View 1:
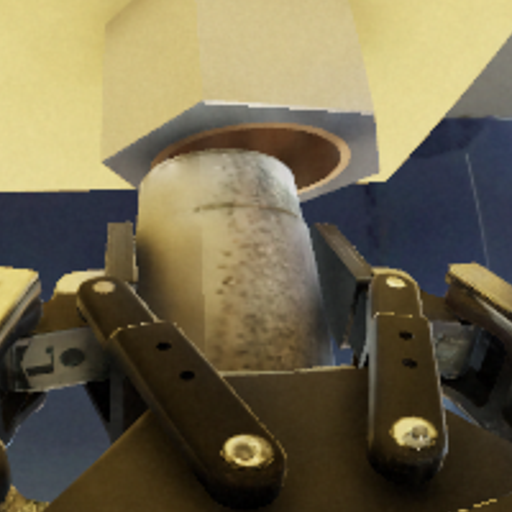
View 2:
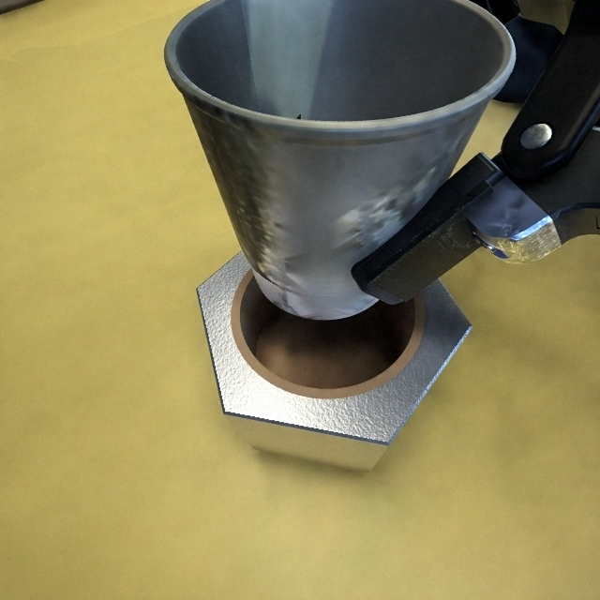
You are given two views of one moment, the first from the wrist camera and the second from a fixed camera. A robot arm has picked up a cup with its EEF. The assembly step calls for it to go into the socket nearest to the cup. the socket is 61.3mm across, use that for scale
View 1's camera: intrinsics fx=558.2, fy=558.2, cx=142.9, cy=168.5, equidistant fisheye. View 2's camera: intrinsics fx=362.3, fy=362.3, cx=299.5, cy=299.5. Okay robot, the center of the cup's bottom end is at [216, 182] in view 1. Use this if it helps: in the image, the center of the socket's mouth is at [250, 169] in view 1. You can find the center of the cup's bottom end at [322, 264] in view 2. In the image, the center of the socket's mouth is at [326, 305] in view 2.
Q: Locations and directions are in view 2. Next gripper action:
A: Swing the cup's rear end 2 deg left, pivoting on its leading end. Move the cup 13.3 mm to the near side. Then slide it straight in.
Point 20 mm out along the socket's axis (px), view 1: [255, 227]
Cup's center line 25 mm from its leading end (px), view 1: [221, 258]
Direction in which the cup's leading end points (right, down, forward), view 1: [-0.01, -0.91, 0.42]
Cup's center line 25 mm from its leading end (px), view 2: [326, 211]
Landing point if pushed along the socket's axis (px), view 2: [322, 275]
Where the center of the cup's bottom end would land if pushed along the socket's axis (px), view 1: [215, 163]
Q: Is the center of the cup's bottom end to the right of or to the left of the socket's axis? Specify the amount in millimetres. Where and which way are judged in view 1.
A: 11.4 mm left
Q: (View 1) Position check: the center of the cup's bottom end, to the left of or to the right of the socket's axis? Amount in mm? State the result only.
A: 11.4 mm left
